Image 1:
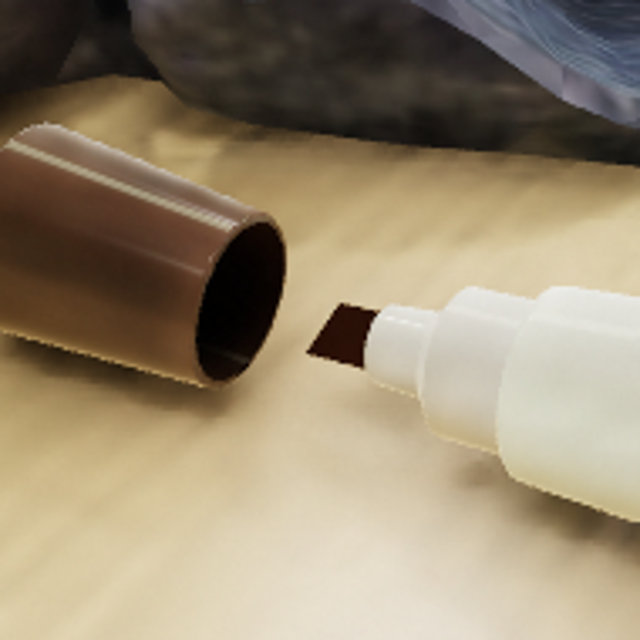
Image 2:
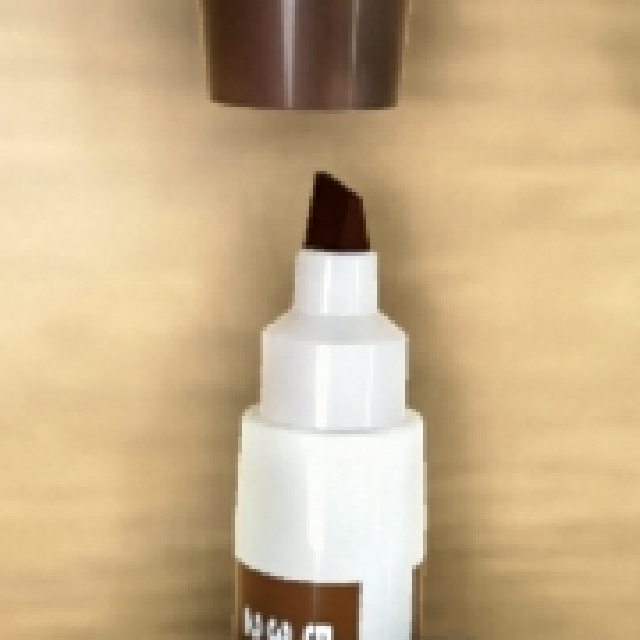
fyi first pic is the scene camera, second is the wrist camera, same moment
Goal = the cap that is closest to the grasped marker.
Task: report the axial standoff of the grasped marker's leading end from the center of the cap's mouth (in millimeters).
5.7 mm

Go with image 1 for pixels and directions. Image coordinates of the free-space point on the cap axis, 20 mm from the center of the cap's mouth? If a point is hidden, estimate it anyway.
[454, 375]

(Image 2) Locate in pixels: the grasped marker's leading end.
[334, 172]

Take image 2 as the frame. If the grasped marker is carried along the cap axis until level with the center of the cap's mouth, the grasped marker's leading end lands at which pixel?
[335, 101]

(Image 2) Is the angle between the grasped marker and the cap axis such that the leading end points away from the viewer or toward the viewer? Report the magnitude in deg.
away, 6°

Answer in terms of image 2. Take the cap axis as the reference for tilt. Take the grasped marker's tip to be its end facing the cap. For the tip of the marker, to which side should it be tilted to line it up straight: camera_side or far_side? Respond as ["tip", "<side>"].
["tip", "camera_side"]

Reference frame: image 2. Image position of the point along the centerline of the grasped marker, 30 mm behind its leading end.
[327, 515]

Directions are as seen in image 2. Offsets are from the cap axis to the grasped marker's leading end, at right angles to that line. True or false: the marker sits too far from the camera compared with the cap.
True

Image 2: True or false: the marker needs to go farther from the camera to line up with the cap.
False

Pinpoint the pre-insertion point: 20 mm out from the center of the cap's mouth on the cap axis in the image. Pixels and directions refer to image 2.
[302, 345]

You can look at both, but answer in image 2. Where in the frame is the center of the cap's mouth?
[304, 103]

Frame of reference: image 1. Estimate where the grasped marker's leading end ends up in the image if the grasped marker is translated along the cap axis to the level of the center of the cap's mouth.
[257, 312]

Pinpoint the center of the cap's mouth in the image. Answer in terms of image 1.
[241, 301]

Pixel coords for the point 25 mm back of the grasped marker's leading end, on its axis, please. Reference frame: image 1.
[589, 402]

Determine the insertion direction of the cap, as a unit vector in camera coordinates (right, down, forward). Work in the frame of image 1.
[-0.85, -0.24, 0.46]

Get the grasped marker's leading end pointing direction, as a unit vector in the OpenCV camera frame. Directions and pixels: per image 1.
[-0.85, -0.15, 0.51]

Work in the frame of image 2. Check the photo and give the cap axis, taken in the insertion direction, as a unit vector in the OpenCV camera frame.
[0.03, -0.94, -0.35]

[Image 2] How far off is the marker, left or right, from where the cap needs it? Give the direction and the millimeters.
2.5 mm right

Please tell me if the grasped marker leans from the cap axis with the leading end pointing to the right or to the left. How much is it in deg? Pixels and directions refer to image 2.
0°

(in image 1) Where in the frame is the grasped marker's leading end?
[314, 332]
